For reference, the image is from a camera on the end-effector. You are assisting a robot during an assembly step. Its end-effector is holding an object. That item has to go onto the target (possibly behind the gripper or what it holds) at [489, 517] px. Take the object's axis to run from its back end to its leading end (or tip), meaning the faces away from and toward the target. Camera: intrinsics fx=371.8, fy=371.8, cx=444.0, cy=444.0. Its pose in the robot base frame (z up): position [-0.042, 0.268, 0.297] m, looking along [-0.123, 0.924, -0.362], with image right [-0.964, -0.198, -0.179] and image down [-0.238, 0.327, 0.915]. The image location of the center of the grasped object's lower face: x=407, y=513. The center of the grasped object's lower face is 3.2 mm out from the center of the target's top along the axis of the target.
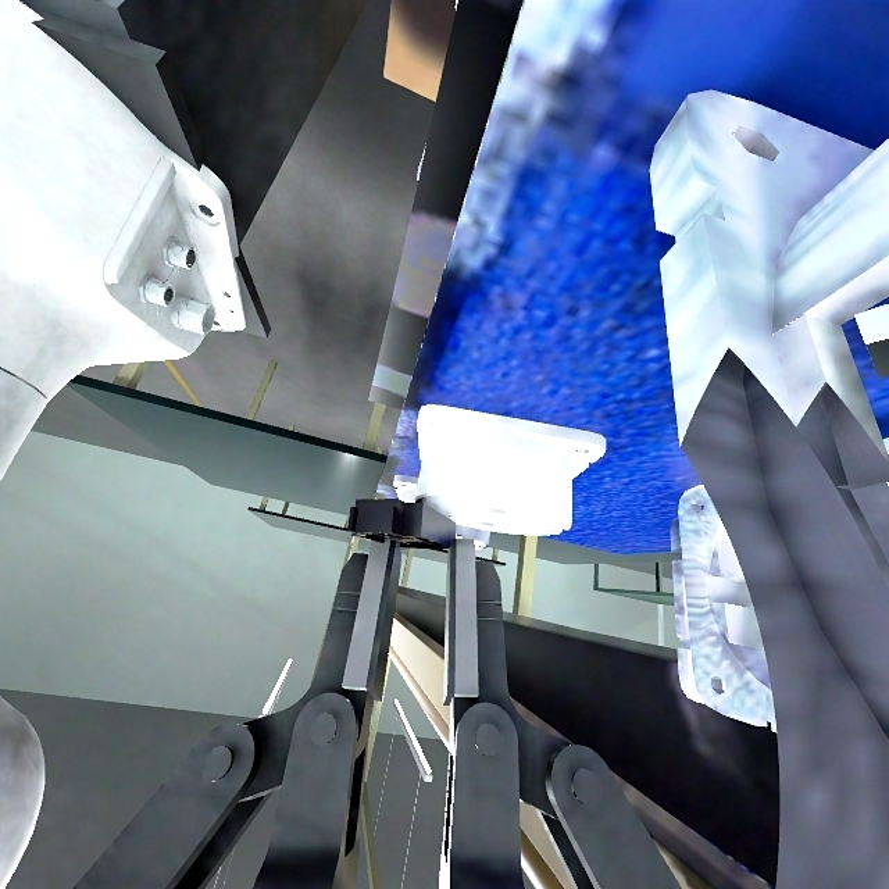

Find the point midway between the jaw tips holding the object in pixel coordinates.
x=422, y=572
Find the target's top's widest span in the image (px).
160 px
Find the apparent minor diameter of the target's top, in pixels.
32 px
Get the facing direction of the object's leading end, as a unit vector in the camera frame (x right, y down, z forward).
[0.05, -0.94, 0.35]
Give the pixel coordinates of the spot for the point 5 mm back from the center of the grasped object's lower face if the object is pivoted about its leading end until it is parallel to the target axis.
x=403, y=532
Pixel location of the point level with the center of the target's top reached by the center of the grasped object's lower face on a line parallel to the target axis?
x=410, y=501
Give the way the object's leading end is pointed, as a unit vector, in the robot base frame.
[0.13, 0.01, -0.99]
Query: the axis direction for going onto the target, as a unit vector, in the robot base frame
[0.00, 0.00, -1.00]
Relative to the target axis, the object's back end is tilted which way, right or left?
right
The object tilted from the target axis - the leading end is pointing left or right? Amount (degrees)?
left, 7 degrees
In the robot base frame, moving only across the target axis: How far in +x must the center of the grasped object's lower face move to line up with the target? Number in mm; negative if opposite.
-21
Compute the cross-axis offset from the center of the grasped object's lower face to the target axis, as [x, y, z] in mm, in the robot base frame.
[-21.3, -1.2, 0.0]
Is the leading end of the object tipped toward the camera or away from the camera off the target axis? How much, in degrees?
toward, 1 degree
